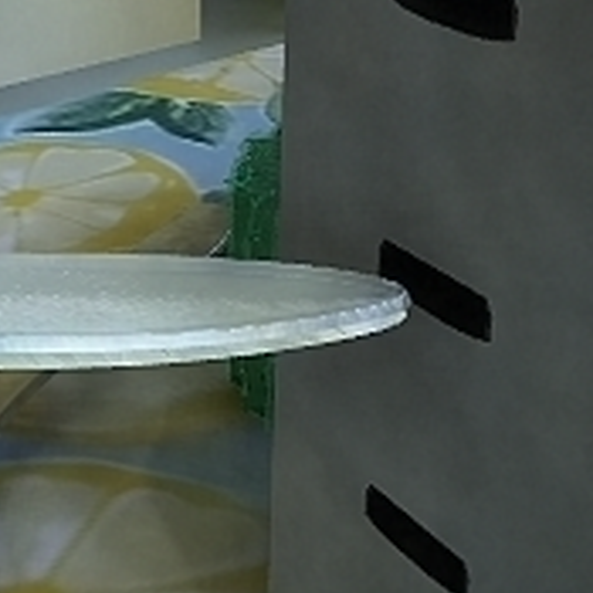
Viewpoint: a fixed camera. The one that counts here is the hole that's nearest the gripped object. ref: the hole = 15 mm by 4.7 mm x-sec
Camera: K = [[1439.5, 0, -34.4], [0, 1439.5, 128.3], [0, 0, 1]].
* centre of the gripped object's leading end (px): [401, 294]
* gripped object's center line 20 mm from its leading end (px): [252, 302]
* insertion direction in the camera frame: [0.93, -0.17, 0.33]
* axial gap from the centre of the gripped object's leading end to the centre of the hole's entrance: 4.4 mm
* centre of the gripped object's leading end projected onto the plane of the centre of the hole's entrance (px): [440, 285]
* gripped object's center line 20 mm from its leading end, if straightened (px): [215, 342]
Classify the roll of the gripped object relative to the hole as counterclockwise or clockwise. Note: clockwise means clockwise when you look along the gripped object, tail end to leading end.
clockwise
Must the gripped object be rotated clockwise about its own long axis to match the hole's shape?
no
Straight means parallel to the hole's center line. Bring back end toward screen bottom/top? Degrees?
Toward screen bottom, 7.0°
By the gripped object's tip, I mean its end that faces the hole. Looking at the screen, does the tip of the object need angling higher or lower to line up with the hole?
Higher
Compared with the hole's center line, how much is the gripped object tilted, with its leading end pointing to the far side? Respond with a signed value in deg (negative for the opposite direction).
18.5
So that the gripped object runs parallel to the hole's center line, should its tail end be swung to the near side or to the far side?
far side
